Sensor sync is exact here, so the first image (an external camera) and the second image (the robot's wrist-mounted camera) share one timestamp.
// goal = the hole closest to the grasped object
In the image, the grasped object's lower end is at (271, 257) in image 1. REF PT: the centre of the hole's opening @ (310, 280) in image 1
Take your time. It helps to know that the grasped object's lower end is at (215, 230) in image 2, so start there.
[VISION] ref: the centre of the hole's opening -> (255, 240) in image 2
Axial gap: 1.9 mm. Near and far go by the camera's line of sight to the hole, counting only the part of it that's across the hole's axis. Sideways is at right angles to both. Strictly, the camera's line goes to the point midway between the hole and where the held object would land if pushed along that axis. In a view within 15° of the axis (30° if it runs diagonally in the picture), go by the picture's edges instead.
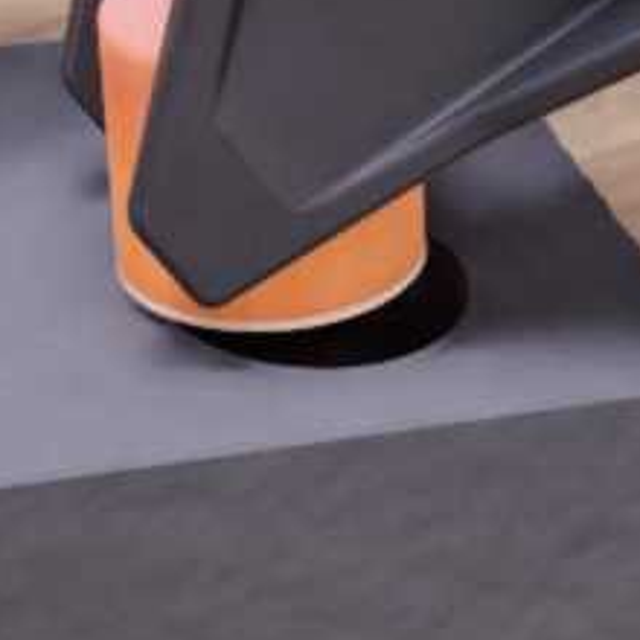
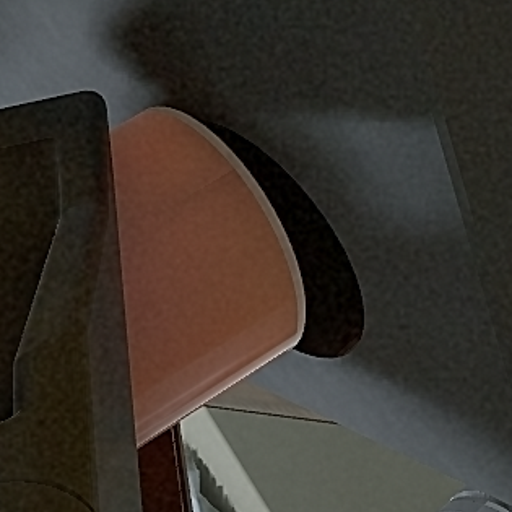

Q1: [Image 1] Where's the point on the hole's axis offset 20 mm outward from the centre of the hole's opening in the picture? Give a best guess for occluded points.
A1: (322, 83)
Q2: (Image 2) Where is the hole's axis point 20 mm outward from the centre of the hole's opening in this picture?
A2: (105, 364)
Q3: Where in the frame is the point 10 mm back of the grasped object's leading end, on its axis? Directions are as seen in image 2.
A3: (134, 280)
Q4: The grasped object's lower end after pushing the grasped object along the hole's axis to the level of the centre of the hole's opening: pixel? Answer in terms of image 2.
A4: (229, 219)
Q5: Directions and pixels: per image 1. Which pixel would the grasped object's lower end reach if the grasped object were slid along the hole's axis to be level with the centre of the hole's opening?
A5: (270, 275)
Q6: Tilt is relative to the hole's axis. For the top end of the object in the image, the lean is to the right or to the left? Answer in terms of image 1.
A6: left
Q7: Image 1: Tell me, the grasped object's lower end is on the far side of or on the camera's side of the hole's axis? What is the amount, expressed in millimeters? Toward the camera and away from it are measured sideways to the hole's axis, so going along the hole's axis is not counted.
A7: far side, 0.4 mm
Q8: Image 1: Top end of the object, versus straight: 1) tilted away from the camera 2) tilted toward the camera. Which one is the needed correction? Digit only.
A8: 2
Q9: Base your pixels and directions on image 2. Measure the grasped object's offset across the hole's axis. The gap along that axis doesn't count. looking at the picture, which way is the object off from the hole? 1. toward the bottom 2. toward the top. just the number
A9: 2
